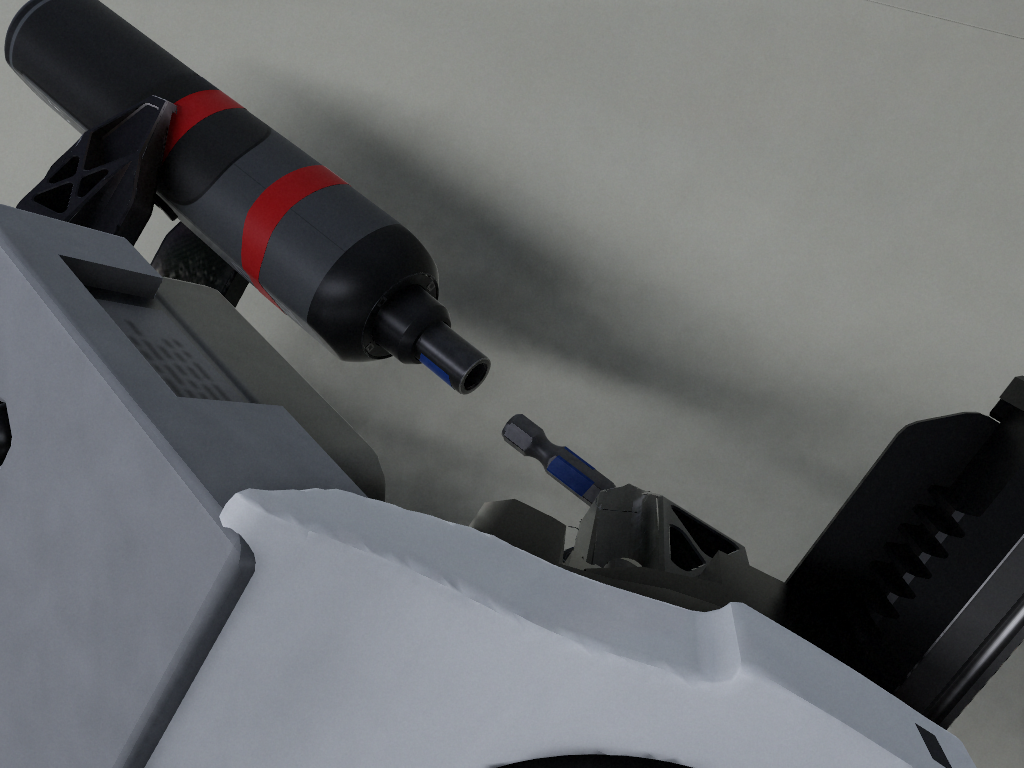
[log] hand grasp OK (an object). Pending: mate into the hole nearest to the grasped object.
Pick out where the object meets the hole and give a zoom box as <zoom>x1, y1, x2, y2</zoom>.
<zoom>370, 290, 590, 510</zoom>
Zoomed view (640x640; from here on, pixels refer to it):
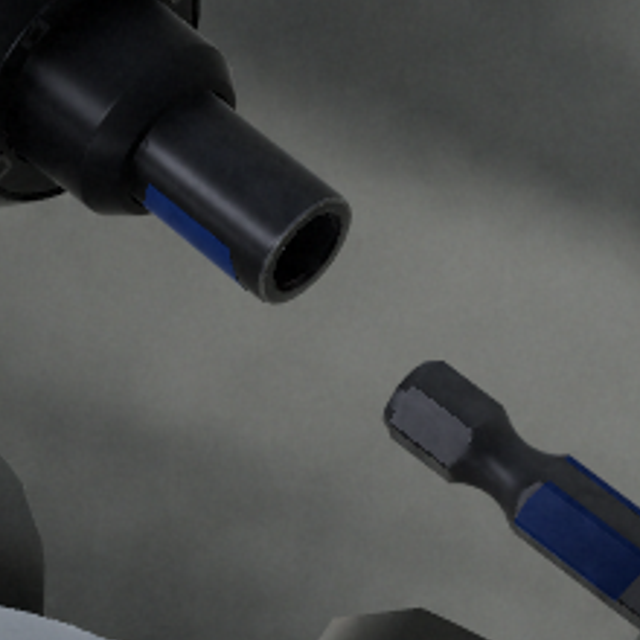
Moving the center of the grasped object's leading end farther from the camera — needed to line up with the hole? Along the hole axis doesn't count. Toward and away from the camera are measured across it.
Yes
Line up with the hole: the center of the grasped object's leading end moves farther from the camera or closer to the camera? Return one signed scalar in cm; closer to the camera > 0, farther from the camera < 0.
-0.3
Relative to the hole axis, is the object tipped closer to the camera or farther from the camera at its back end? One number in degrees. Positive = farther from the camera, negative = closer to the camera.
6
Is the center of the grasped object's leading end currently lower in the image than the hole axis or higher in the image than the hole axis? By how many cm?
Lower, 0.3 cm
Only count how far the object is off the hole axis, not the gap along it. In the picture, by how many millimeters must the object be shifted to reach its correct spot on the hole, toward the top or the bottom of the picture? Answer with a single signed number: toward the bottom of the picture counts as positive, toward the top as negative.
-3 mm
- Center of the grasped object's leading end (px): [405, 390]
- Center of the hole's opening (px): [307, 252]
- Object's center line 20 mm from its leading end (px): [620, 554]
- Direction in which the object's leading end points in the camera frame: [-0.77, -0.57, 0.28]
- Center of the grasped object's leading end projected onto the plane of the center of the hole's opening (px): [265, 276]
